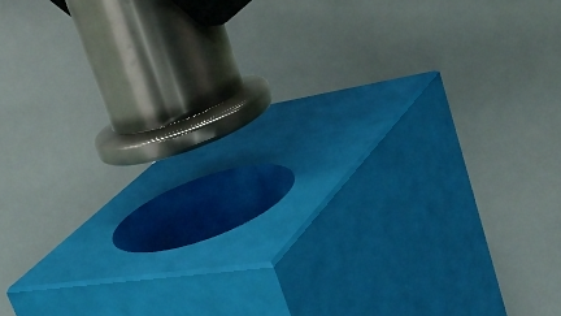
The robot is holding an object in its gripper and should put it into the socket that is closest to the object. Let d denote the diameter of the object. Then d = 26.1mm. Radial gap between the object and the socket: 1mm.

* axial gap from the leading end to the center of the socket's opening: 11.3 mm
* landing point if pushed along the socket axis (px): (211, 200)
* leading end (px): (185, 129)
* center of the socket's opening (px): (201, 206)
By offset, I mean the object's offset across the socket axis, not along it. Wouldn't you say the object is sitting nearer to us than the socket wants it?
No
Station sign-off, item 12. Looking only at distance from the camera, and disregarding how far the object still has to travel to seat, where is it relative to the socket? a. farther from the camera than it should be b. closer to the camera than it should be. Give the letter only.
a
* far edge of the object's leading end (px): (178, 111)
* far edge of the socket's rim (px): (192, 180)
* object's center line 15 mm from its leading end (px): (151, 30)
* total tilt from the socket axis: 1°
